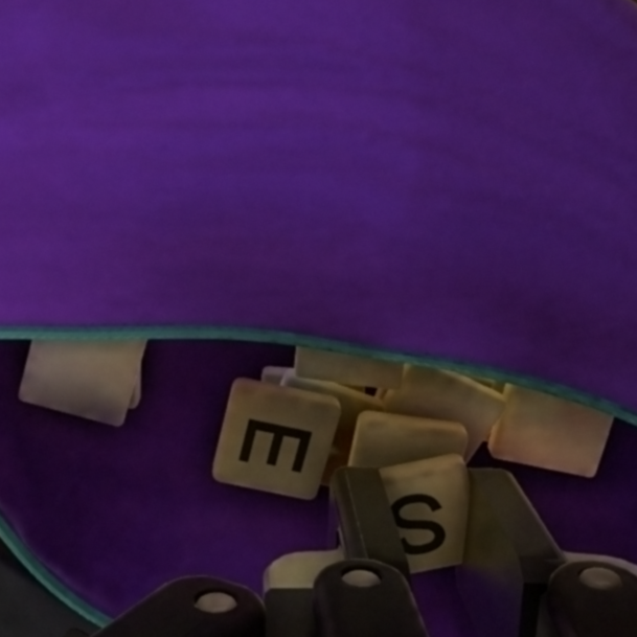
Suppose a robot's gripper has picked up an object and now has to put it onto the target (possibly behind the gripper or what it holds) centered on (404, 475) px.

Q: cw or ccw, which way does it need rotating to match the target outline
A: cw

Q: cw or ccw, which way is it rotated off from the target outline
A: ccw

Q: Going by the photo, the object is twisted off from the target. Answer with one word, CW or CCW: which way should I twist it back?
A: CW

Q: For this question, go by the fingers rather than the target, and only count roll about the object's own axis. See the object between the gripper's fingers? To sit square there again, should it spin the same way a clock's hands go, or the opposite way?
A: It should spin the same way as a clock's hands, by 14°.

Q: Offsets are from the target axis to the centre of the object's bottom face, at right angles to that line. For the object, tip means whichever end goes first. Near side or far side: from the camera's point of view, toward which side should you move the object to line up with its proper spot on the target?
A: Near side

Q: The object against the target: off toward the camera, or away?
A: away
